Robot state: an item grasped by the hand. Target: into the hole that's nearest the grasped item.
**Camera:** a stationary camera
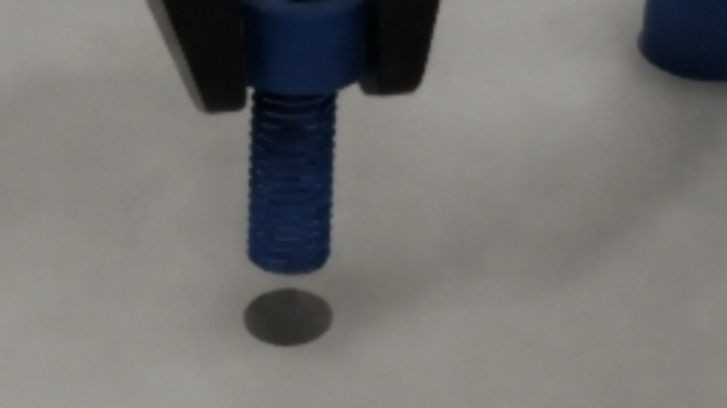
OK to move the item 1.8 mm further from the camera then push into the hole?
No. Swing the item's top 3.3° to the left and 6.4° nearer to the camera, pivoting on its bottom. Then make that move, and push it straight in.
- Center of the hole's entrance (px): (287, 316)
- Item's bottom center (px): (288, 256)
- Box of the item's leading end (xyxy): [247, 235, 330, 278]
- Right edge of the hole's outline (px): (331, 314)
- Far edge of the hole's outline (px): (287, 288)
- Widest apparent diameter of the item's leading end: 83 px
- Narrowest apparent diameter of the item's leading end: 43 px
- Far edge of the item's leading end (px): (287, 235)
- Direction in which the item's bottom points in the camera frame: [-0.03, 0.90, 0.43]
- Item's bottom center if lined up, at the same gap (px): (285, 245)
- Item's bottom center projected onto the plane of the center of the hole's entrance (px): (290, 327)
